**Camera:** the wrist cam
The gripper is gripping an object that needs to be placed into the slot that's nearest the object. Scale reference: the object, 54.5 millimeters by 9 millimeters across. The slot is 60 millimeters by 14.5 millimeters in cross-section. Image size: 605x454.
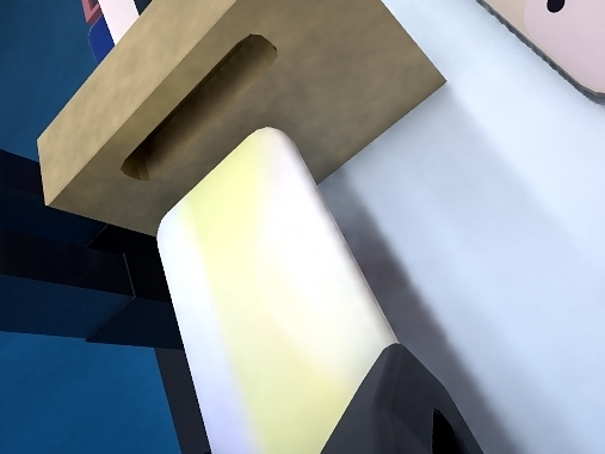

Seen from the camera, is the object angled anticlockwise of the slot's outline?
Yes
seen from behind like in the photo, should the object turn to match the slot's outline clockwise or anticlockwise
clockwise
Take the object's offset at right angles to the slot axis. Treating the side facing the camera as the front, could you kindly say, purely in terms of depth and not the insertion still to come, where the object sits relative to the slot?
Behind it
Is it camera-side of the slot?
No.
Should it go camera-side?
Yes.
